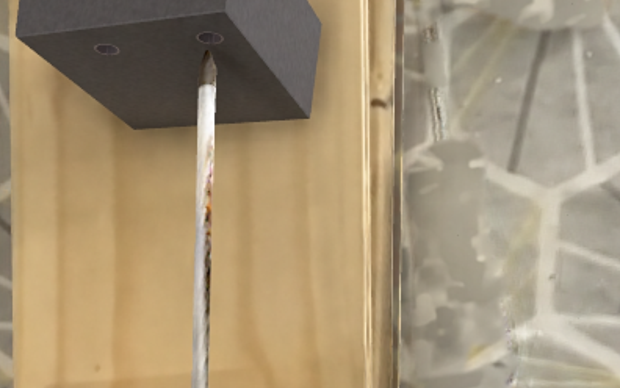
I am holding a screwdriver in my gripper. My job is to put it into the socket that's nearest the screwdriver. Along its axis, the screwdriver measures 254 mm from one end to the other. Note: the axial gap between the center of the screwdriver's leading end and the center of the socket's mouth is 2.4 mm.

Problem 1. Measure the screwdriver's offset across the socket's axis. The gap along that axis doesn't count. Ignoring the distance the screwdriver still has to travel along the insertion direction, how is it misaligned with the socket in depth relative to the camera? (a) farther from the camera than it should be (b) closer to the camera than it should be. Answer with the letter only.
a
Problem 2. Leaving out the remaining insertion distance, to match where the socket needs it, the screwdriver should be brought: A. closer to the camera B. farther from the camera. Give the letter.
A
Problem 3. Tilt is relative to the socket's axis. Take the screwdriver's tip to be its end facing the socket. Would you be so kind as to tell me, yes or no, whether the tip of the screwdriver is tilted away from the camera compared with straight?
Yes
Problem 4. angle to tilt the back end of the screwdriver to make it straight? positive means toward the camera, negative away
-15°
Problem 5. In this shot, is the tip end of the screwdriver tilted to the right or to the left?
It's tilted to the left.
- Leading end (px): (207, 51)
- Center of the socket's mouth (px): (209, 37)
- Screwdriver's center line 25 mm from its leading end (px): (208, 126)
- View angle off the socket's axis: 66°
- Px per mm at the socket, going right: 3.4
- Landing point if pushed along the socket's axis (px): (208, 43)
